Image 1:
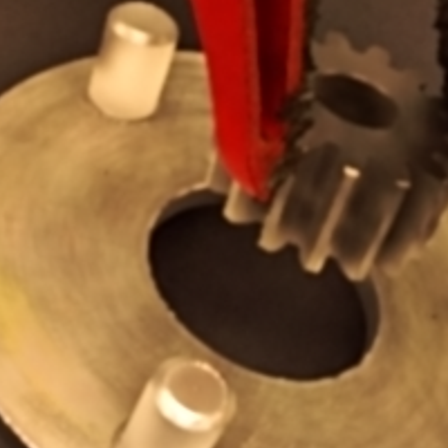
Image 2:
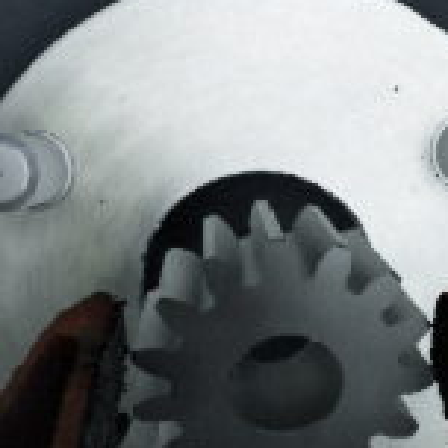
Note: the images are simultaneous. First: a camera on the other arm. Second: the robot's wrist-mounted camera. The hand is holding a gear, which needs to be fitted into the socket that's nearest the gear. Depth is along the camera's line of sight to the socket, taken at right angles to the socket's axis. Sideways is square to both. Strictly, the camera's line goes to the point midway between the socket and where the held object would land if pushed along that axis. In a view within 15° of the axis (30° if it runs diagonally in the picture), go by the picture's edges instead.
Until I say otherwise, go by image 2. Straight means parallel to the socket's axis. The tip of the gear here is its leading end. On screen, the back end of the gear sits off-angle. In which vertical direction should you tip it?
Up

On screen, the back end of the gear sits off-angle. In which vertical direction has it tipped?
Down

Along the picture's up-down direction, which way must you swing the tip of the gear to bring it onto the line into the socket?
Downward
